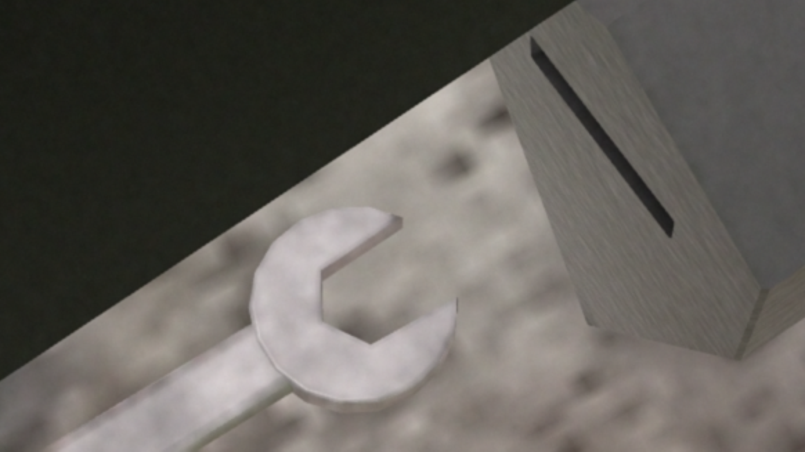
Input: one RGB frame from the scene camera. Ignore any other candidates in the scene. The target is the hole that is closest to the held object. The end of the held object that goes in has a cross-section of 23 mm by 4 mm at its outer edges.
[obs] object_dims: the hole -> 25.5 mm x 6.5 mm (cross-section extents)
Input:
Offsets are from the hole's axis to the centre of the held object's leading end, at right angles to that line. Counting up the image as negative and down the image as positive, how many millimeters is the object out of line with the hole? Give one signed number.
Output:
+1 mm
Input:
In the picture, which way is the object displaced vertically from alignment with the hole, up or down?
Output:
Down
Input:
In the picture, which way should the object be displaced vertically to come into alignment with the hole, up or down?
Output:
Up
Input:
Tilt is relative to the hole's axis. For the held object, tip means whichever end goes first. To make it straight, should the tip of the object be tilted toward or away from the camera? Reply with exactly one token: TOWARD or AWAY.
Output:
TOWARD
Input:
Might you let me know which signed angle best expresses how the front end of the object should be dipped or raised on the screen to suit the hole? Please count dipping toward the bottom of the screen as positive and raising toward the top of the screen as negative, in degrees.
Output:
-2°
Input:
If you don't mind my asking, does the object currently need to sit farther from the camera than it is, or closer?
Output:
closer
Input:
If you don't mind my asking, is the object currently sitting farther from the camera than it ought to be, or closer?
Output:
farther
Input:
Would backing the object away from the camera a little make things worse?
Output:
Yes
